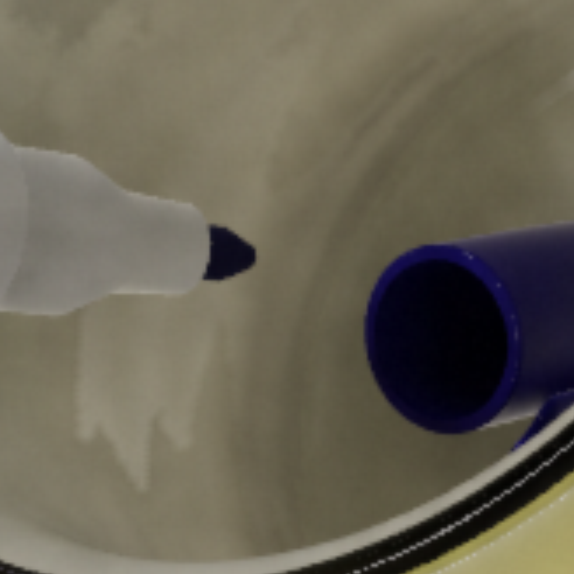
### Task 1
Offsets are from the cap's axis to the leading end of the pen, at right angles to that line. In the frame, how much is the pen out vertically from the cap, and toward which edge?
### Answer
10 mm, toward the top edge
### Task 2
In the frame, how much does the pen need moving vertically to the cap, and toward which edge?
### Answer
10 mm, toward the bottom edge
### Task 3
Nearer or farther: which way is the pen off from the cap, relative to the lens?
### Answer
Farther
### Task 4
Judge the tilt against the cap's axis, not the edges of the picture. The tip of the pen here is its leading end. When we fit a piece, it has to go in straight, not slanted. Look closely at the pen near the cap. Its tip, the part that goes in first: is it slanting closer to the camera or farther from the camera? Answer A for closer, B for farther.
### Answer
A
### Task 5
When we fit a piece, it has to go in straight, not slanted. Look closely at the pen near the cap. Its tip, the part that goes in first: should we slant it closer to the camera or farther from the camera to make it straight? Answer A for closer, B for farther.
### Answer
B
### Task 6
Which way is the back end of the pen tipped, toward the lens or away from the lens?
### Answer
Away from the lens
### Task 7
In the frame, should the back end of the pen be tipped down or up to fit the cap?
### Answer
down
